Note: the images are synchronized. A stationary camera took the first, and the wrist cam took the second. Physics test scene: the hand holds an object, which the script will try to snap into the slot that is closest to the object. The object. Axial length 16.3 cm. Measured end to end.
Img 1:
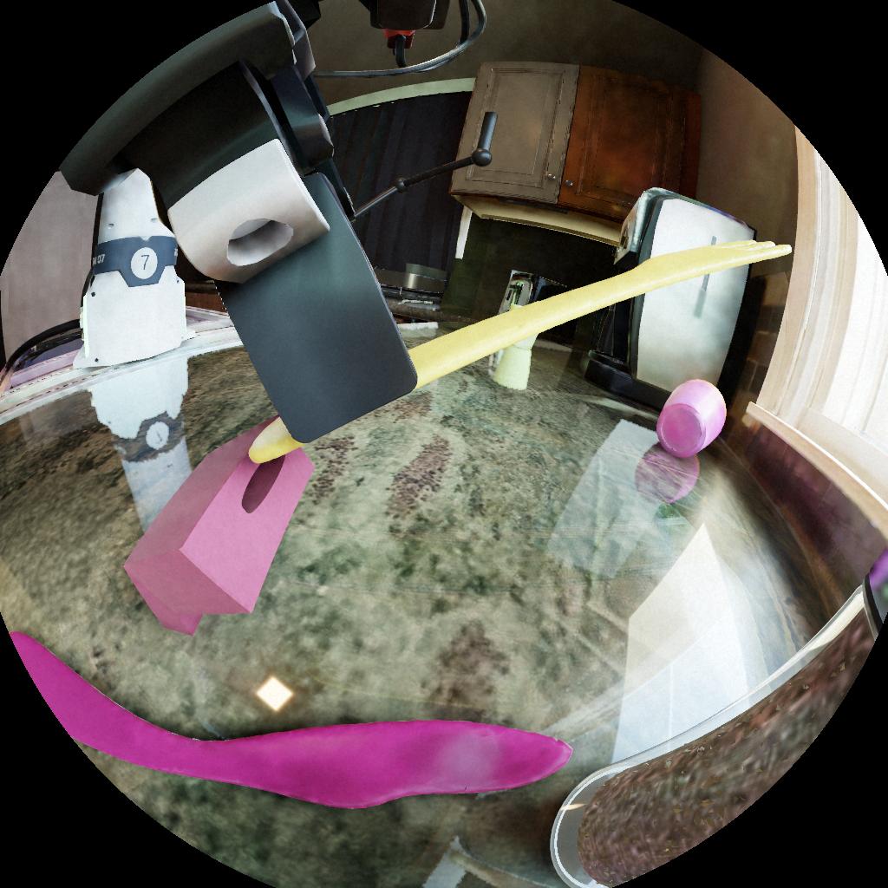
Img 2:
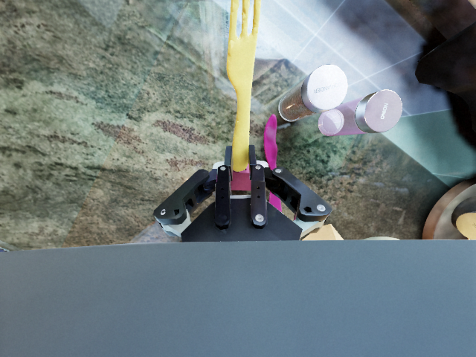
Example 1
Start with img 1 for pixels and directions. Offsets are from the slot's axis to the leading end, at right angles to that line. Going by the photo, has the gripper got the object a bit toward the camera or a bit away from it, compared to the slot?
A bit toward the camera, 2.5 mm.
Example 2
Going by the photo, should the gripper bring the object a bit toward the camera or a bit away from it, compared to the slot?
A bit away from the camera, 2.5 mm.
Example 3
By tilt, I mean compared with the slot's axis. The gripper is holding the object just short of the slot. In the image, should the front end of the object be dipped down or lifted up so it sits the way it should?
up
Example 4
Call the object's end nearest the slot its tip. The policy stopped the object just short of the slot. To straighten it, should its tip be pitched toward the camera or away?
Its tip should be pitched away from the camera.
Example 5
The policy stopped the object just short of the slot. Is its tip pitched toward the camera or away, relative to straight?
Its tip is pitched toward the camera.
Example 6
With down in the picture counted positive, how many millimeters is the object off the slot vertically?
-7.1 mm
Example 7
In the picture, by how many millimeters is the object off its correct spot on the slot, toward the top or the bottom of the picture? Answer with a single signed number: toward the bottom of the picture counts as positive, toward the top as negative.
-7.1 mm
